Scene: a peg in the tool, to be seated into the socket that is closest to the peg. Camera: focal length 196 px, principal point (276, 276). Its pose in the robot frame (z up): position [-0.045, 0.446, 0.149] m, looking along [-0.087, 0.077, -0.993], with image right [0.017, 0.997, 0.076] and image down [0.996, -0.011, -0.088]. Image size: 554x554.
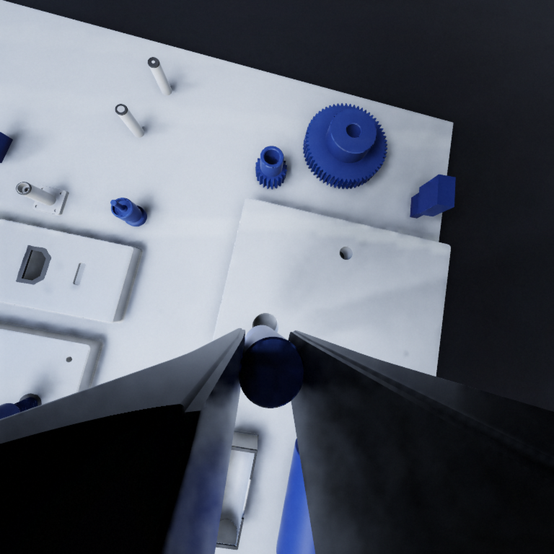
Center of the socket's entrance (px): (265, 326)
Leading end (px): (261, 342)
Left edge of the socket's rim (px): (252, 326)
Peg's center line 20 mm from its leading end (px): (264, 349)
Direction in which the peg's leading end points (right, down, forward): [-0.13, 0.18, 0.97]

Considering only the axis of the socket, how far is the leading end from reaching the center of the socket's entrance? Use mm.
Hard to tell when looking along the axis: roughly 20 to 34 mm. A look from the side would help.
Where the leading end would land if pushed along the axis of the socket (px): (261, 330)
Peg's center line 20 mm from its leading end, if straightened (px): (260, 354)
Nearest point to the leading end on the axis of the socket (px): (266, 336)

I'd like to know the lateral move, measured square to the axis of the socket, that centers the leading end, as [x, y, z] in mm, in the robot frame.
[-2.5, 2.7, 0.0]

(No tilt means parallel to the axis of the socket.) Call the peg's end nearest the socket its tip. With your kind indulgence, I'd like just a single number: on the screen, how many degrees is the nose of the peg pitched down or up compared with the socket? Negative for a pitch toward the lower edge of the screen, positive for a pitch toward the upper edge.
-5°

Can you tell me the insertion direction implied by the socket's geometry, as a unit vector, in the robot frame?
[0.00, 0.00, -1.00]

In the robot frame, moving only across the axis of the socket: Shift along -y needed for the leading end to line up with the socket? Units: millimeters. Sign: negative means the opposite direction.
-2.7

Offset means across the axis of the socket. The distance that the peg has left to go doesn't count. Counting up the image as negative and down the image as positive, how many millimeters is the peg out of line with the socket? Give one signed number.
+2.5 mm

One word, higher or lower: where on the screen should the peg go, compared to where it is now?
higher

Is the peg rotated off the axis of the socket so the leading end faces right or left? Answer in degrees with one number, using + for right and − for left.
-3

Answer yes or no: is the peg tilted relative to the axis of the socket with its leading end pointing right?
No

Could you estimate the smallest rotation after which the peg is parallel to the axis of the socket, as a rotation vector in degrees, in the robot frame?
[4, 5, 0]
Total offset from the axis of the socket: 3.7 mm
